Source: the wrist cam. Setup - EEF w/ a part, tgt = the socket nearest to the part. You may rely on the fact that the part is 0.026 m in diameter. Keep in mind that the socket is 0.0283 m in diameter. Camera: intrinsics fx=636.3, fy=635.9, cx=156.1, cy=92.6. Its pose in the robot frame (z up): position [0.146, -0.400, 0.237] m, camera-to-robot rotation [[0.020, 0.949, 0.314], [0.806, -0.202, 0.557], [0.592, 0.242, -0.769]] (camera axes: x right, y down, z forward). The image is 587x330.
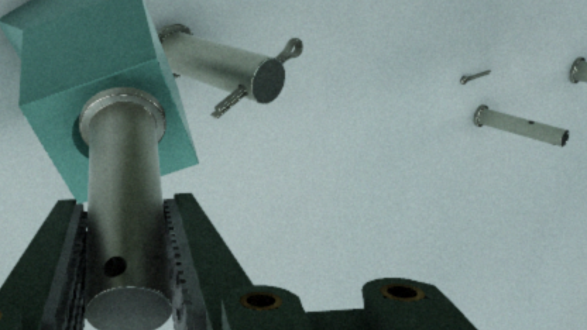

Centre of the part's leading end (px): (122, 120)
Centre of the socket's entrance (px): (115, 132)
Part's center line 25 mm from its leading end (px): (124, 179)
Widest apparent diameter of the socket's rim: 87 px
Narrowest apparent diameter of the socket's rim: 66 px
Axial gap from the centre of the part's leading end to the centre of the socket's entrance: 0.0095 m
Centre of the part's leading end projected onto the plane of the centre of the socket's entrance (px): (119, 101)
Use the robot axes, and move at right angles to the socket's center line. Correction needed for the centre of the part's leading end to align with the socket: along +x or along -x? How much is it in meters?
0.0120 m +x
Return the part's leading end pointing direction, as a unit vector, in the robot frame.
[-0.34, 0.51, -0.79]
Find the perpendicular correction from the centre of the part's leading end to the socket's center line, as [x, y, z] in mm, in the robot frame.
[12.0, 0.6, -4.2]
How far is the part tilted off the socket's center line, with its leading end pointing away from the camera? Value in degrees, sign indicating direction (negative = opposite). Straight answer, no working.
-1
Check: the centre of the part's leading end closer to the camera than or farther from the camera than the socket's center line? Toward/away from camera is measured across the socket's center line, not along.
Closer
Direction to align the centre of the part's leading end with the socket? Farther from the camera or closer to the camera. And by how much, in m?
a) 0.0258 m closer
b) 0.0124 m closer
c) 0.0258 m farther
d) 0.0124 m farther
d
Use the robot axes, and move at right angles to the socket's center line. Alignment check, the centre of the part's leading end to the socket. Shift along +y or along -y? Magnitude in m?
0.0006 m +y
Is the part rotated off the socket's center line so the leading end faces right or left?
Right
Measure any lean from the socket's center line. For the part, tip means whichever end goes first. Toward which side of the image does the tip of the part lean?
Right
